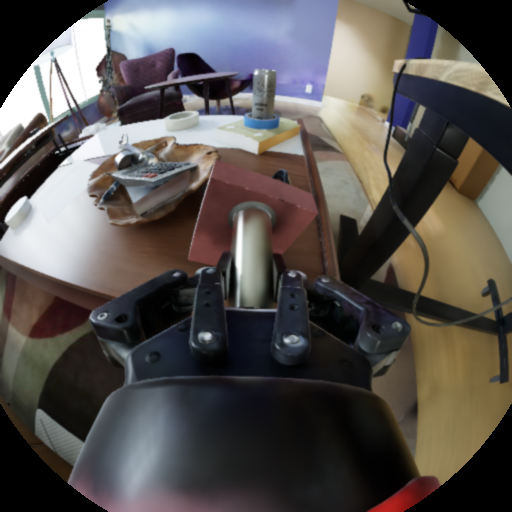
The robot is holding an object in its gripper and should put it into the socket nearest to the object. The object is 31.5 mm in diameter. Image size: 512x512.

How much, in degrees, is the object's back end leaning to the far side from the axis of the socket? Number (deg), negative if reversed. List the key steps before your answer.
If it were straight, the object would be seen about 45° from end-on
It's seen about 50° from end-on
Its back end leans 50 - 45 = 5° to the far side, so its leading end points to the near side
=> 5
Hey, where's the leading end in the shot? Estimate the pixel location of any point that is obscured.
(252, 221)
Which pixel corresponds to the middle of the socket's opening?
(252, 219)
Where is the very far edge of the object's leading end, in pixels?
(252, 232)
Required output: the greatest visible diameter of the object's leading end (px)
38
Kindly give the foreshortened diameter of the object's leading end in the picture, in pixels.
24
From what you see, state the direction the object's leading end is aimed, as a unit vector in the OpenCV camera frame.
[0.00, -0.86, 0.51]
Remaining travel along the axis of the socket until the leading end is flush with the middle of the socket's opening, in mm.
1.8 mm
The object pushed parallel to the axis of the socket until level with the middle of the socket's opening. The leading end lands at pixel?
(252, 219)
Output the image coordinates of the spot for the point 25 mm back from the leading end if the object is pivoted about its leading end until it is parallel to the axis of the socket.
(252, 244)
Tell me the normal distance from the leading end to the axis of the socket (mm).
0.3
